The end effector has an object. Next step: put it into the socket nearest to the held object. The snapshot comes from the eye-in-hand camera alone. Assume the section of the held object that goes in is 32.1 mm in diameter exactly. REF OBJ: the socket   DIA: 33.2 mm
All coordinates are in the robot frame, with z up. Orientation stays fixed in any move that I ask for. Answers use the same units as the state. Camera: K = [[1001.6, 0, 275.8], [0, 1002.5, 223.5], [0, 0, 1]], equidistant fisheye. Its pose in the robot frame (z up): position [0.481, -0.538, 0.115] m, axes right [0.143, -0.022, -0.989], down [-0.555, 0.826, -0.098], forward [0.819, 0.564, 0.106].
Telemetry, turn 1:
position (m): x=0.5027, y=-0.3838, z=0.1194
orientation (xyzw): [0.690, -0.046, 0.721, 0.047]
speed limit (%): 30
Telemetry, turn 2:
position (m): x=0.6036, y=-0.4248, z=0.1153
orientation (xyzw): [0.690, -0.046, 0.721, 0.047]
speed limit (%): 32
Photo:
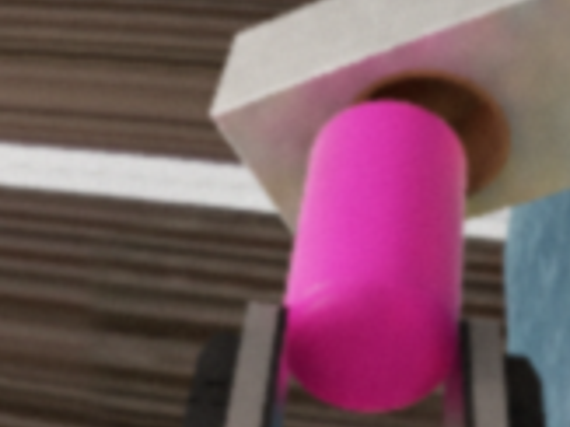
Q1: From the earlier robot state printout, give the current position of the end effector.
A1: x=0.6036, y=-0.4248, z=0.1153

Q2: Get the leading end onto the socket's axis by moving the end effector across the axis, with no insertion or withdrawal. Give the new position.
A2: x=0.6038, y=-0.4234, z=0.1080

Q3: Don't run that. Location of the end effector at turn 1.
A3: x=0.5027, y=-0.3838, z=0.1194
